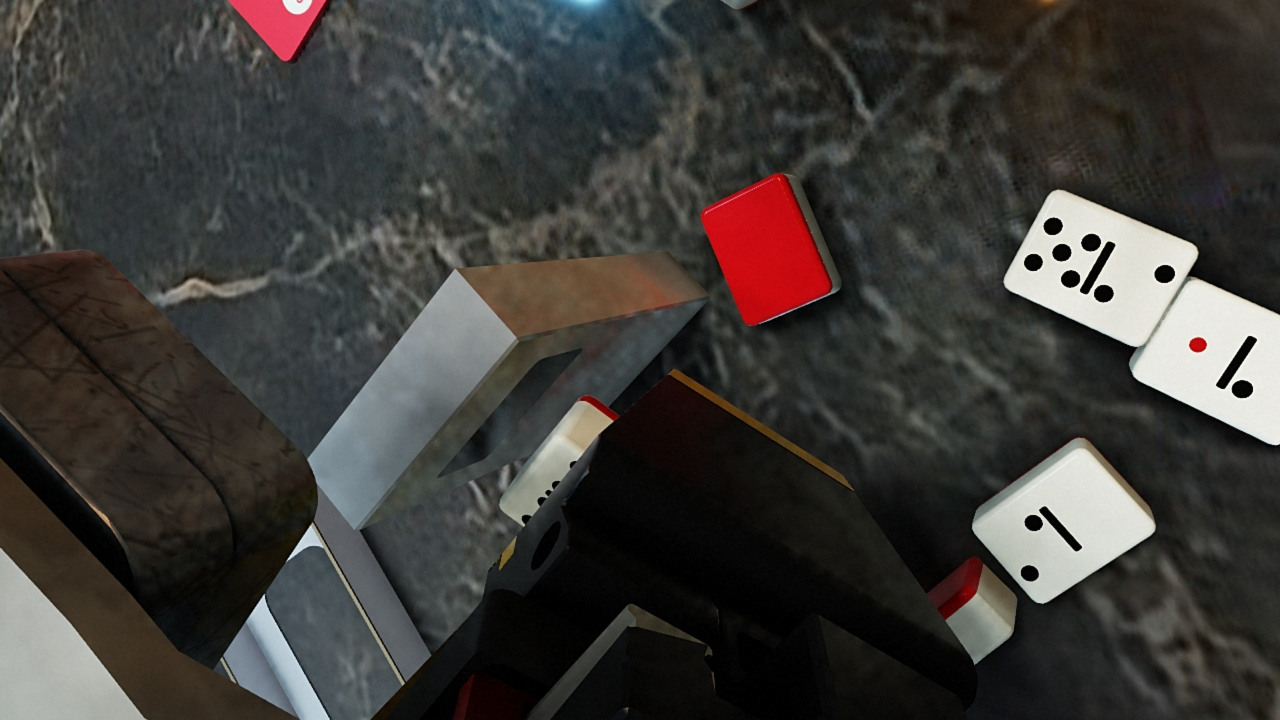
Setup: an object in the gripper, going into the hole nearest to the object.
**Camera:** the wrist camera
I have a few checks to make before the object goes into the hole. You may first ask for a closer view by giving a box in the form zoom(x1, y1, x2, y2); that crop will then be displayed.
zoom(320, 290, 570, 540)
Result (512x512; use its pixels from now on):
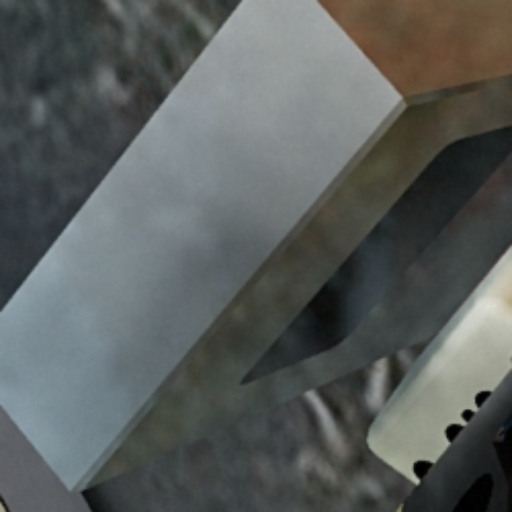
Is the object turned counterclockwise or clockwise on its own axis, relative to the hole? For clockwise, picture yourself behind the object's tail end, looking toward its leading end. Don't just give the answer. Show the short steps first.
Across its leading end, its midline runs from [414, 375] to [479, 281]
Matched to the hole, that would run from [427, 359] to [466, 296]
So it's rolled about 21° counterclockwise
Answer: Counterclockwise
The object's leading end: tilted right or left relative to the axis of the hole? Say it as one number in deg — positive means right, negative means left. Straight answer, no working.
-13
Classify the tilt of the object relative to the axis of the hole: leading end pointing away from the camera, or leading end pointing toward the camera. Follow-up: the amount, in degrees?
14° toward
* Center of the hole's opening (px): [389, 251]
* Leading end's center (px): [447, 327]
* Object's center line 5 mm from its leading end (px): [491, 359]
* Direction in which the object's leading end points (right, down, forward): [-0.80, -0.60, -0.08]
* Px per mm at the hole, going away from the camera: 2.6
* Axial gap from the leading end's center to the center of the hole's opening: 9.0 mm
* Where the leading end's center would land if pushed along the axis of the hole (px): [385, 255]
